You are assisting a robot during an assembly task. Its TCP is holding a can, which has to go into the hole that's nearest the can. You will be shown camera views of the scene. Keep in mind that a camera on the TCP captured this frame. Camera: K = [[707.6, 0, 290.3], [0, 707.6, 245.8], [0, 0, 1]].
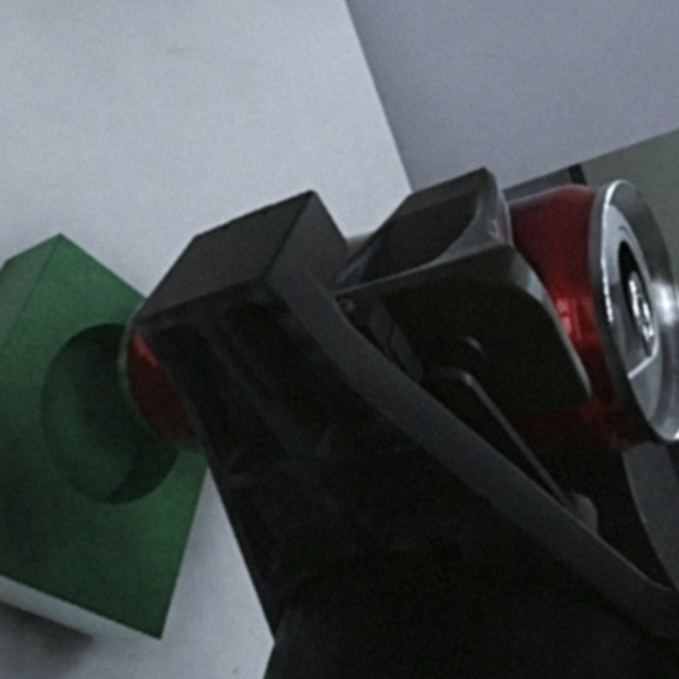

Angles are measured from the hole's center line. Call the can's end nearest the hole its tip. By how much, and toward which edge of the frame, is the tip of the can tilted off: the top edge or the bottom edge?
6° toward the top edge
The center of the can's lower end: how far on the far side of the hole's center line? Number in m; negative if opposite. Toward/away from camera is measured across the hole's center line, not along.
0.0148
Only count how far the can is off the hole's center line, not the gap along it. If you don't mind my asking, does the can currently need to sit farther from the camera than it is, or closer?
closer
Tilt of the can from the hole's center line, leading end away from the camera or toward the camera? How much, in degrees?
Away, 4°
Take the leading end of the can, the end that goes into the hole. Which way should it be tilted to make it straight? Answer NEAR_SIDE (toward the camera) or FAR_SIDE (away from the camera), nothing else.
NEAR_SIDE
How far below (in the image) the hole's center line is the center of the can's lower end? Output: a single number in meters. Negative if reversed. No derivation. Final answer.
-0.0095
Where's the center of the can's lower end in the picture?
(182, 364)
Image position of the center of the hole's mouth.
(119, 410)
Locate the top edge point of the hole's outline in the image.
(101, 323)
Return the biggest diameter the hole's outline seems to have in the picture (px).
181 px
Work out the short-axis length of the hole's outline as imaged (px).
144 px
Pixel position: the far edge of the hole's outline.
(182, 392)
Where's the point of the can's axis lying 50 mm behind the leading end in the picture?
(293, 351)
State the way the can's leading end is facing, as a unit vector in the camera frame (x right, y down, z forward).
[-0.75, 0.18, 0.64]
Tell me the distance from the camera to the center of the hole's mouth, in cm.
24.9 cm
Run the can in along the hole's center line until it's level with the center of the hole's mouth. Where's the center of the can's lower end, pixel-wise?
(146, 374)
